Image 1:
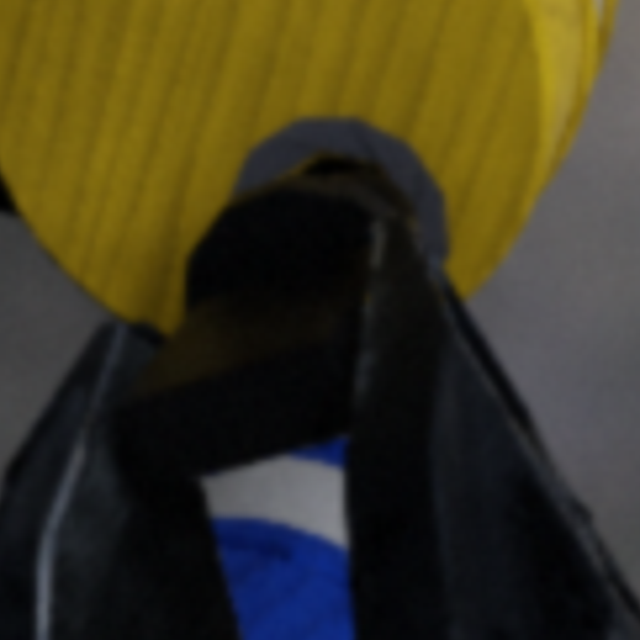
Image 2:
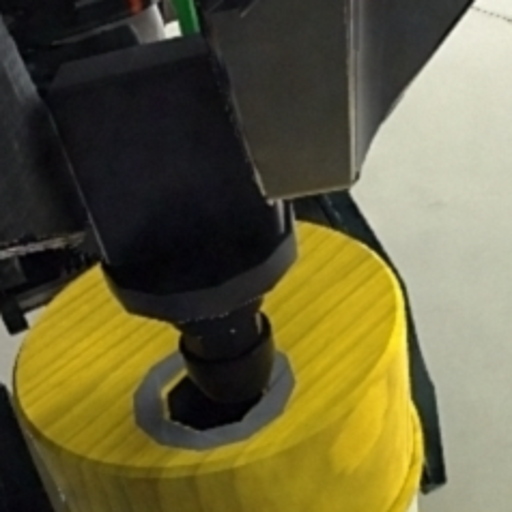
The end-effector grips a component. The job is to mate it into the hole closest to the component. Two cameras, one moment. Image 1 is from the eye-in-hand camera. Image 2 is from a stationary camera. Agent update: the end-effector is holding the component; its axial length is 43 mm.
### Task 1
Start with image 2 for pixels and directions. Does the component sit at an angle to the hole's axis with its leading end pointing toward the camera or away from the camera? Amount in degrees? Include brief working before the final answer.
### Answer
If it were straight, the component would be seen about 49° from end-on
It's seen about 48° from end-on
Its back end leans 49 - 48 = 1° toward the camera, so its leading end points away from the camera
Answer: 1 deg away
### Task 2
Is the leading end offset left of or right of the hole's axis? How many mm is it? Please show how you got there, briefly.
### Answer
Leading end at (236, 378), hole at (212, 389)
Gap along the axis ≈ 1.3 mm
Pushed straight in, it lands at (238, 385)
Its miss has a component of 26.4 px right
Scale that way ≈ 7.44 px/mm
Offset = 26.4 / 7.44 = 3.5 mm
Answer: 3.5 mm right
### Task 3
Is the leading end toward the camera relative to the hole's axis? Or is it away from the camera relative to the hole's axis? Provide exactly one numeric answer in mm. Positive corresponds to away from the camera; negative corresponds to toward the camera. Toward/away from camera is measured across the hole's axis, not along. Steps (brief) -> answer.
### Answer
Image 2: leading end at (236, 378), hole at (212, 389)
Image 1: leading end at (367, 217), hole at (337, 224)
Let g be the gap along the axis, d the offset away from image 2's camera, and s the offset to the right in image 2
s ≈ 3.5 mm
In image 2 it looks 0.4 mm out along the axis: 0.75 g + 0.66 d - 0.02 s = 0.4
In image 1 it looks 1.9 mm across the axis (right is positive): -0.95 d + 0.33 s = 1.9
Solving: g = 1.3 mm, d = -0.8 mm
Answer: -0.8
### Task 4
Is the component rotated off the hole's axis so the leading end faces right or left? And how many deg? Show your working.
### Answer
Leading end at (236, 378)
30 mm back along its center line: (178, 177)
If it were straight, that would be at (180, 174)
The difference has a component of 2.7 px left
At about 9.4 px/mm, that's 2.7 / 9.4 = 0.3 mm
Its back end leans asin(0.3 / 30) = 1° that way, so its leading end points right
Answer: 1 deg right
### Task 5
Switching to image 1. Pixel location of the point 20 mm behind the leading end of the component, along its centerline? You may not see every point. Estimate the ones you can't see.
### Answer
(315, 299)
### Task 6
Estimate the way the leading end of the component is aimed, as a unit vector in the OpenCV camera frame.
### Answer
[0.31, -0.32, 0.90]
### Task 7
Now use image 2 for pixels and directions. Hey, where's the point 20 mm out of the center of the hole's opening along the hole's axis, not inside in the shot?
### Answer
(174, 267)
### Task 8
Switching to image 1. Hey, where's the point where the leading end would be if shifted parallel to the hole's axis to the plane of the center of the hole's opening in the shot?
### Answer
(370, 212)
